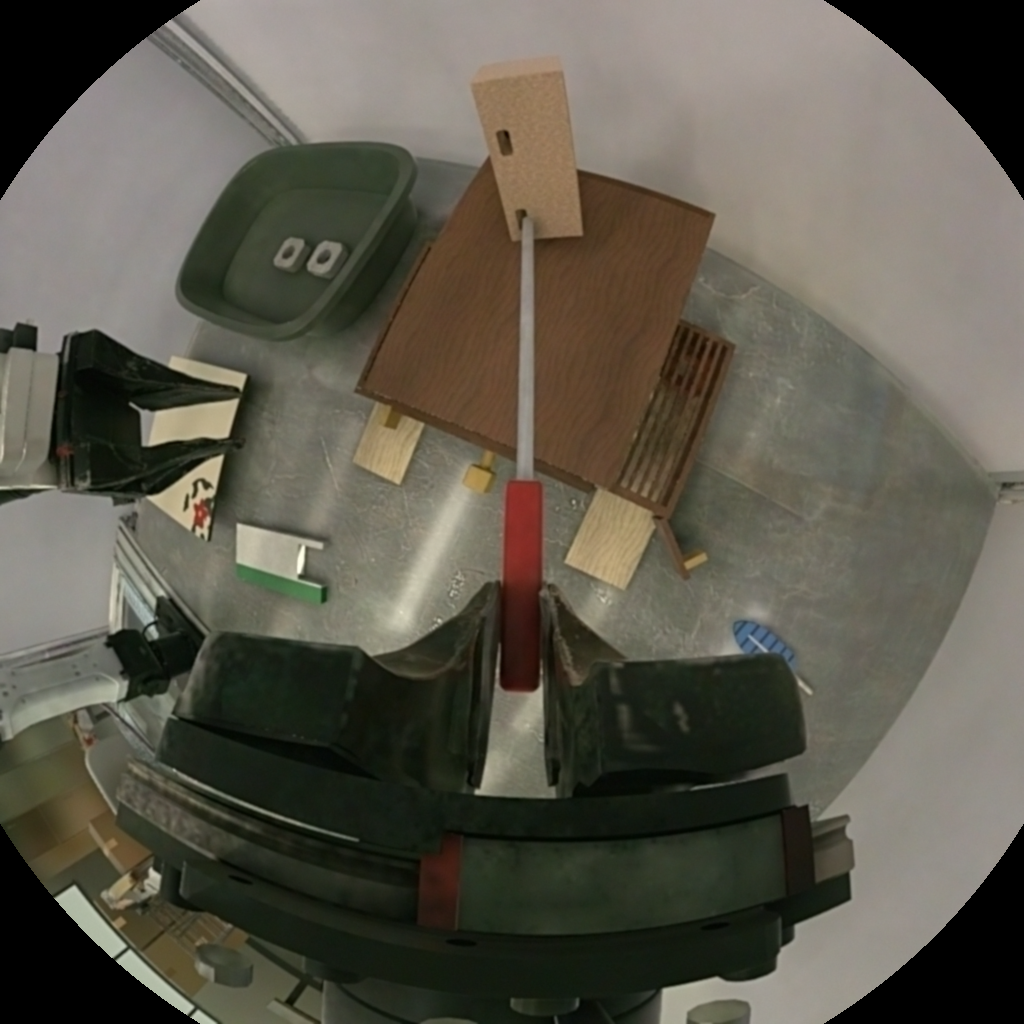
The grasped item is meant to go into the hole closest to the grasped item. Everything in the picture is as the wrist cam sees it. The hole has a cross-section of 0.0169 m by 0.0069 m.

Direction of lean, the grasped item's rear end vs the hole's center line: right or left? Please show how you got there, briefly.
Leading end at (527, 227)
50 mm back along its center line: (527, 278)
If it were straight, that would be at (525, 276)
The difference has a component of 2.7 px right
At about 1.92 px/mm, that's 2.7 / 1.92 = 1.4 mm
Its rear end leans asin(1.4 / 50) = 2° that way, so its leading end points left
=> Right
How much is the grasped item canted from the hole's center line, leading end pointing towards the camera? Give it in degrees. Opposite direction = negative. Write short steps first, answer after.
If it were straight, the grasped item would be seen about 33° from end-on
It's seen about 35° from end-on
Its rear end leans 35 - 33 = 2° farther from the camera, so its leading end points closer to the camera
=> 2
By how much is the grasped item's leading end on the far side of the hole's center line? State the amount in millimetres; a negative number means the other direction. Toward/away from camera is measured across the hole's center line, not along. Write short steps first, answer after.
Leading end at (527, 227), hole at (522, 219)
Gap along the axis ≈ 5.1 mm
Pushed straight in, it lands at (528, 222)
Its miss has a component of 2.6 px farther from the camera
Scale that way ≈ 1.29 px/mm
Offset = 2.6 / 1.29 = 2.0 mm
=> 2.0
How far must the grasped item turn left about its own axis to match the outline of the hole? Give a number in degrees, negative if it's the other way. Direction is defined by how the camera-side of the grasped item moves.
9
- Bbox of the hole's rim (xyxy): [515, 208, 529, 230]
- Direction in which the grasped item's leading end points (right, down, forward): [0.03, -0.96, 0.27]
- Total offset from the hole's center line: 4.1 mm
